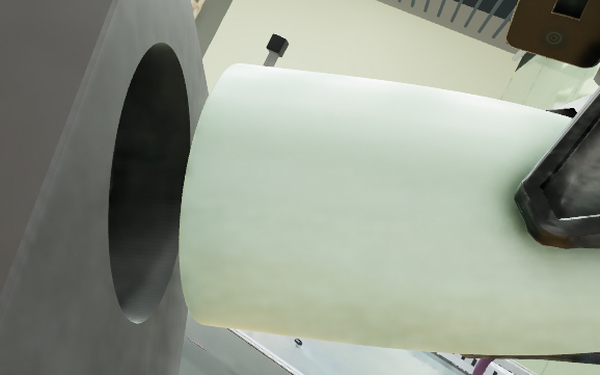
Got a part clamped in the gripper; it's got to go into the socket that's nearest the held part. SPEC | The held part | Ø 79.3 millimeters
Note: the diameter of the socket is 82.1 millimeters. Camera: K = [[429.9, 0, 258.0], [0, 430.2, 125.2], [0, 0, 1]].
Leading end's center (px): (230,188)
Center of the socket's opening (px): (161,176)
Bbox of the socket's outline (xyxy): [108, 42, 190, 321]
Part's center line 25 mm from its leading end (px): (308,198)
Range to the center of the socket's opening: 13.7 cm
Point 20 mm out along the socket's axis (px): (226,180)
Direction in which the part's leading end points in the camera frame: [-0.97, -0.08, 0.23]
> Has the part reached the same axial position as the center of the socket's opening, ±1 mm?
No
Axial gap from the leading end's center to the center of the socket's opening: 20.8 mm
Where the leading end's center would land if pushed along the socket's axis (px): (165,185)
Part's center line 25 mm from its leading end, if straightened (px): (309,192)
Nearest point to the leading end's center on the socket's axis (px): (228,180)
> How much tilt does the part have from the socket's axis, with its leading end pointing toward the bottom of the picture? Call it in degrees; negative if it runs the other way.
-4
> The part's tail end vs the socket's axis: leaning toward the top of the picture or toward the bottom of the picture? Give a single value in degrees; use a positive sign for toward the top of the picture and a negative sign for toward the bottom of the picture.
-4
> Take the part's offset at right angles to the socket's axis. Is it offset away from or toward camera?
Away
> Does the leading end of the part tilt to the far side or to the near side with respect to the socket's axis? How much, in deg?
10° to the far side
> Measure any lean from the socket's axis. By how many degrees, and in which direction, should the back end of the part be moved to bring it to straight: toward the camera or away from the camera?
10°, away from the camera
